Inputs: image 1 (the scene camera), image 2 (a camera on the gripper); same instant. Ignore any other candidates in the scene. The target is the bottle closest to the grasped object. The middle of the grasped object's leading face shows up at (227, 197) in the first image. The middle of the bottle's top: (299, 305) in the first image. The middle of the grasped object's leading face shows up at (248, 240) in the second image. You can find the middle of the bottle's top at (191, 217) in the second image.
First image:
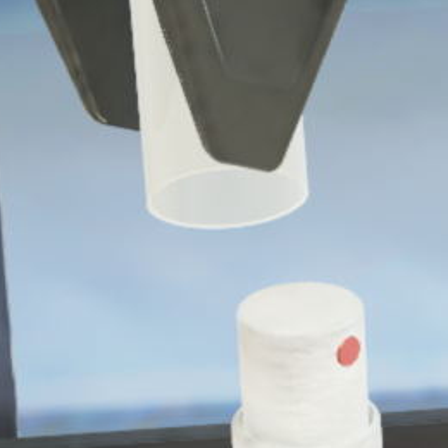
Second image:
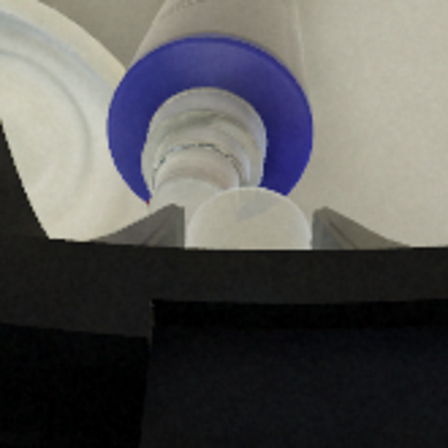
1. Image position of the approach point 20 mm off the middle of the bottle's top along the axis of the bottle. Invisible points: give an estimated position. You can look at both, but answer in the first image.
(291, 169)
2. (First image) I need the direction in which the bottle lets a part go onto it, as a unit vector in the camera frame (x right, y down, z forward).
[0.05, 0.92, 0.38]
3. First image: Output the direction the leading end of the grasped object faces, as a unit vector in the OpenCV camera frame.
[0.06, 0.92, 0.38]
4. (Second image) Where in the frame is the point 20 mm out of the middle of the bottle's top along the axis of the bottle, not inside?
(182, 262)
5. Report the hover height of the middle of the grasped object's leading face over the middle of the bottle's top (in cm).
1.36 cm
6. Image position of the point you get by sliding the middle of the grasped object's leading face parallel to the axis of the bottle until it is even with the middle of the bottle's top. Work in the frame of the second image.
(250, 211)
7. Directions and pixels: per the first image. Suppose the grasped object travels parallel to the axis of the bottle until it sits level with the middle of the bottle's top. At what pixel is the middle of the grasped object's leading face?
(234, 288)
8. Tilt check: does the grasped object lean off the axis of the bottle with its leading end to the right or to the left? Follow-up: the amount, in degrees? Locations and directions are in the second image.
0°
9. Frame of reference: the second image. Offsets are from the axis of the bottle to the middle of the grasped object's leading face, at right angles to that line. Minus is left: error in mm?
11.1 mm
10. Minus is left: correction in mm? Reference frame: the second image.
-11.1 mm
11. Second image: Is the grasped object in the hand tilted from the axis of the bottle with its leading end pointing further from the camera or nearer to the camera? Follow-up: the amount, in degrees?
0°
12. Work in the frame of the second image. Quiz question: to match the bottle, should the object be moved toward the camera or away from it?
Away from it
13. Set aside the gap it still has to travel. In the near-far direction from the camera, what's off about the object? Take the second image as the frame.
It's too near the camera.
